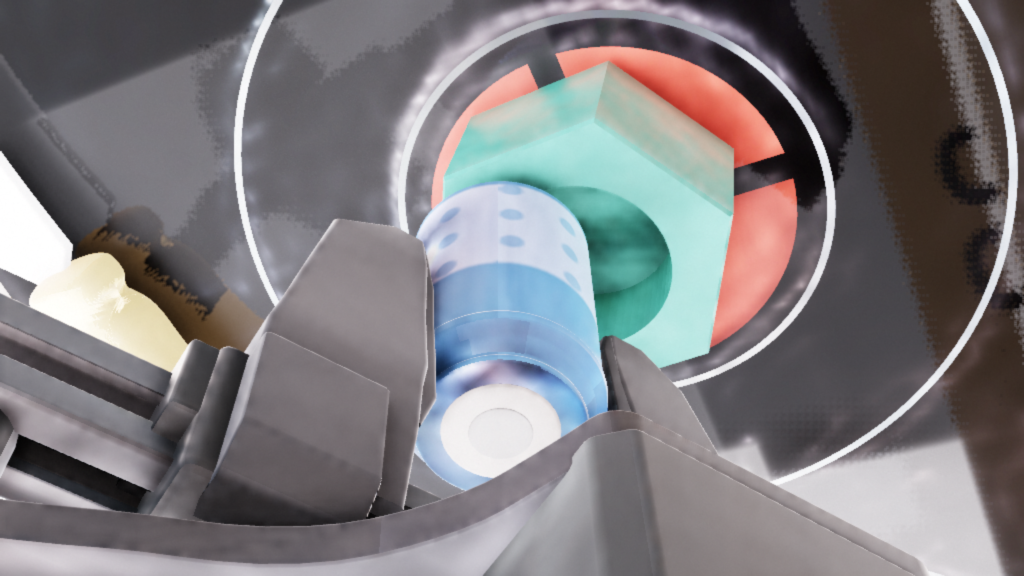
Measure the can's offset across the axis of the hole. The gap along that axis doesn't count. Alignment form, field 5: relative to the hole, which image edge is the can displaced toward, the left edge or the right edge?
Left edge
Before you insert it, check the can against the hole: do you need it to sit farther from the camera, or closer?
Farther
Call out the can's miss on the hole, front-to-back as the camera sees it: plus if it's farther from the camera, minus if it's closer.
-0.7 mm
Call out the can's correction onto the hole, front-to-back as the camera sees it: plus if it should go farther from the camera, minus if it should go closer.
+0.7 mm
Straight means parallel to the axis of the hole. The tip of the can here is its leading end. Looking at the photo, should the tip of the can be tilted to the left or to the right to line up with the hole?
To the right.
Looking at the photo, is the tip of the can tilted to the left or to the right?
To the left.
